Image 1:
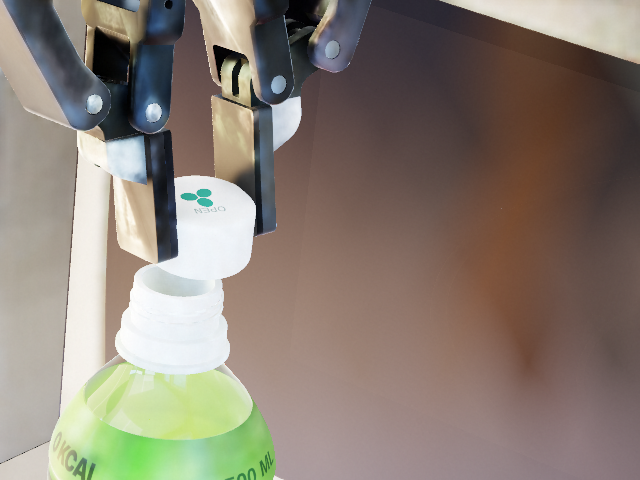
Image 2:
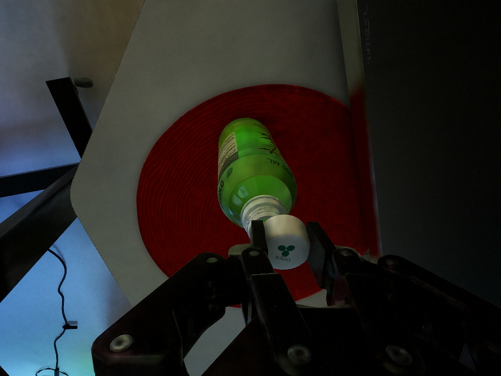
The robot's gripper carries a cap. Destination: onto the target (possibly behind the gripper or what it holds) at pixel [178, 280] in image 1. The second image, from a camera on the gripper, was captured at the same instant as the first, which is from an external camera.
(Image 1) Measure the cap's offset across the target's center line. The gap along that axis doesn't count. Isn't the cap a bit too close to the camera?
No
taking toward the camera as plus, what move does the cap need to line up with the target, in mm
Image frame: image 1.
+7 mm
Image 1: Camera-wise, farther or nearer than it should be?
Farther
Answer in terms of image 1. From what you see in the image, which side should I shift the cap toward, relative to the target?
The left
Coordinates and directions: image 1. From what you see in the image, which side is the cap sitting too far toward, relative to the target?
The right
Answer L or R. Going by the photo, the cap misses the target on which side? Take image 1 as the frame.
R
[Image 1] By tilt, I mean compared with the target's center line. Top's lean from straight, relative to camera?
7° toward the camera.
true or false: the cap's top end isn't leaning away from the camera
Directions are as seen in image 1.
true
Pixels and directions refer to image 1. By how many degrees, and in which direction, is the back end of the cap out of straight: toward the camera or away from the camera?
7°, toward the camera
